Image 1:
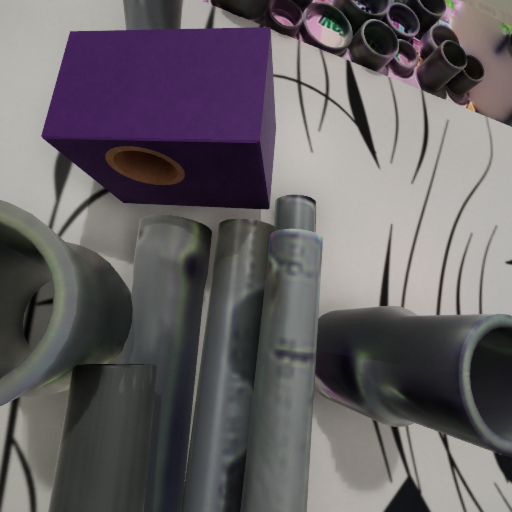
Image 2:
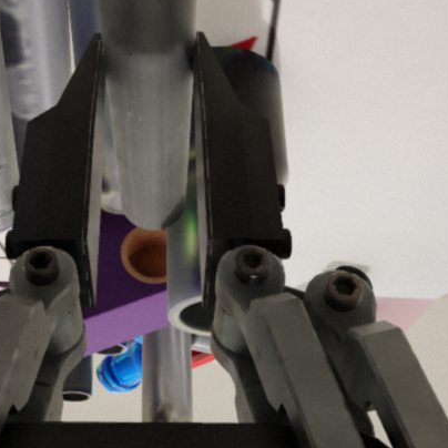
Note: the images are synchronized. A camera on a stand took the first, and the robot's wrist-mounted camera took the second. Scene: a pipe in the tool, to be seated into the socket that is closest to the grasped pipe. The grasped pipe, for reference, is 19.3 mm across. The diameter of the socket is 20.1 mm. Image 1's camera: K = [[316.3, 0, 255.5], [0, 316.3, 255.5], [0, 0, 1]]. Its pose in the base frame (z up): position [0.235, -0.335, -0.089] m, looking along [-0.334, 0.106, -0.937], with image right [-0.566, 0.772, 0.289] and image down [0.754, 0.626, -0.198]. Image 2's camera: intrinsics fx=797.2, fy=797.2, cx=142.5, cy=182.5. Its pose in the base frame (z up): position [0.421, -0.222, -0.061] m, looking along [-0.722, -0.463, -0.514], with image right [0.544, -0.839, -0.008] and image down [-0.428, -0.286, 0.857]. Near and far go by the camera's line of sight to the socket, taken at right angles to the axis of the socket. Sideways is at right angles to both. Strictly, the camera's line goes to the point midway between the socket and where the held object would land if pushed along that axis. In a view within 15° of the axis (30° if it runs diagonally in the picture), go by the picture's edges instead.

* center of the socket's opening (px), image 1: [146, 167]
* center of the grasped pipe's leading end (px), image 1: [117, 364]
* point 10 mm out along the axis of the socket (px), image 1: [141, 196]
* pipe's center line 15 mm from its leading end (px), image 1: [108, 431]
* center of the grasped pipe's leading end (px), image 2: [153, 200]
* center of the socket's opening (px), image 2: [154, 252]
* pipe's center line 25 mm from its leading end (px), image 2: [152, 163]
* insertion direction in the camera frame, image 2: [-0.03, 0.51, 0.86]
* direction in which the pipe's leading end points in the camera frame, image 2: [0.02, 0.43, 0.90]
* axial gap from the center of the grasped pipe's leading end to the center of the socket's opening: 59.8 mm
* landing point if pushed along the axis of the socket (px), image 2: [145, 282]
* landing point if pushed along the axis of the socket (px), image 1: [155, 151]

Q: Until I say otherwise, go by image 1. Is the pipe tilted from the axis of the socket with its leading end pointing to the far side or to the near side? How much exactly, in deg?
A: 6° to the far side

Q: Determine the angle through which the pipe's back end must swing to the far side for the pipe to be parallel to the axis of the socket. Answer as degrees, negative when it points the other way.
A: +6

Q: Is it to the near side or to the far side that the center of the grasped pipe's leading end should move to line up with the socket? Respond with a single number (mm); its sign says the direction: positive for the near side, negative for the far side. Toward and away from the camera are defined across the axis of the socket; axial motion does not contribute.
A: -12.2

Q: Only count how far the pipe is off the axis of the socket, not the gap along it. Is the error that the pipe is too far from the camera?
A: No

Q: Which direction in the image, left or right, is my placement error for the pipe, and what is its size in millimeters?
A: Right, 1.7 mm

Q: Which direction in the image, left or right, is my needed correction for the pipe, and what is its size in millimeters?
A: Left, 1.7 mm
